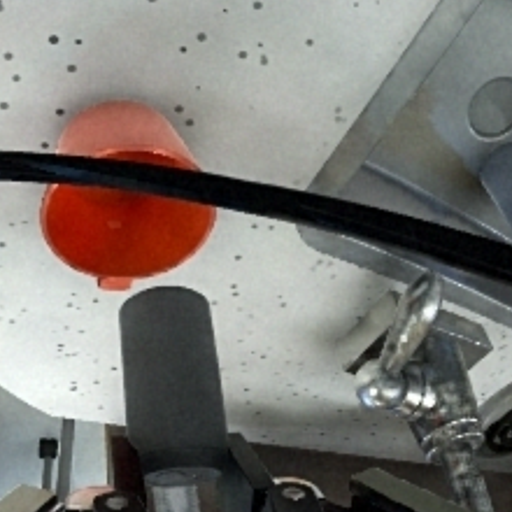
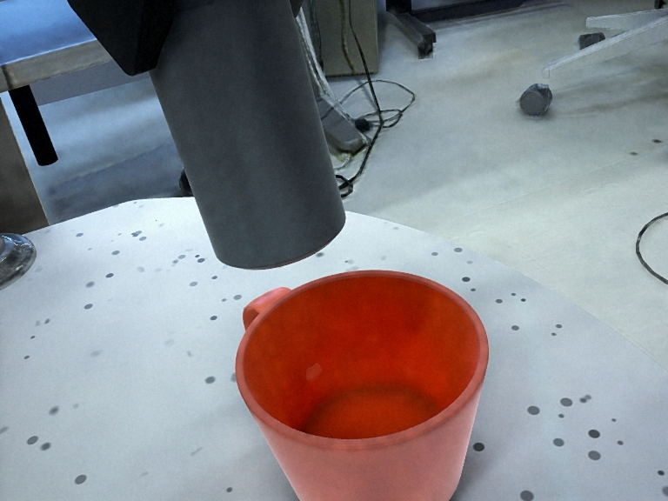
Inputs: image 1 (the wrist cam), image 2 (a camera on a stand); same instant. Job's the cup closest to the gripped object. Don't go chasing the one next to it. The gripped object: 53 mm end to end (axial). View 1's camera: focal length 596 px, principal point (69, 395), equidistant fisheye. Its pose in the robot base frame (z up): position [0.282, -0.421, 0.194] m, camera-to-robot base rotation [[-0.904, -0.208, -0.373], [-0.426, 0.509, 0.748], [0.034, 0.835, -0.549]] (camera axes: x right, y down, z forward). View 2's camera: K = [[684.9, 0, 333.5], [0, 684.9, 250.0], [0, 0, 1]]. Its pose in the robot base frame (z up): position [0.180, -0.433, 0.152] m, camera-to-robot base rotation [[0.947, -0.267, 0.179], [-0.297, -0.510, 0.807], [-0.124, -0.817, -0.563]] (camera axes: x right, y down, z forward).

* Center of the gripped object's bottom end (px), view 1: (163, 306)
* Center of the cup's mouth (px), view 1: (129, 219)
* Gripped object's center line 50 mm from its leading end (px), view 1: (180, 466)
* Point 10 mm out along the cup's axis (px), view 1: (132, 240)
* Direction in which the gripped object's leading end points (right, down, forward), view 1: [-0.03, -0.92, 0.38]
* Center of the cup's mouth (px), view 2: (359, 344)
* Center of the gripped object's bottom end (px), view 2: (282, 240)
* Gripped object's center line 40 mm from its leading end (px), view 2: (222, 48)
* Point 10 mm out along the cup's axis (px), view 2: (354, 310)
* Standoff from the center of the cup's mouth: 29 mm
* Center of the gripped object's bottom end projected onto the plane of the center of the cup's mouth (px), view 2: (303, 344)
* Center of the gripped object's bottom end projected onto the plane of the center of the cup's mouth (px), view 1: (151, 242)

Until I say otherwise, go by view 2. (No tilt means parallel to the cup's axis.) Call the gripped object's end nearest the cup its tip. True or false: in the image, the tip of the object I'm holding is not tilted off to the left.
True

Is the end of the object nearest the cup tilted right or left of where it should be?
right

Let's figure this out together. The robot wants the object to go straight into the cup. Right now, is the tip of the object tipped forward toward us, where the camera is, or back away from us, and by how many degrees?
Forward toward us, 9 degrees.

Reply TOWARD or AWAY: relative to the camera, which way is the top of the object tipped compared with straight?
AWAY

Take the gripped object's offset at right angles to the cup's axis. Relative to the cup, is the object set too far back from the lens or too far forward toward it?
Too far back from the lens, 3 mm.

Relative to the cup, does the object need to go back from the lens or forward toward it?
Forward toward the lens, 3 mm.
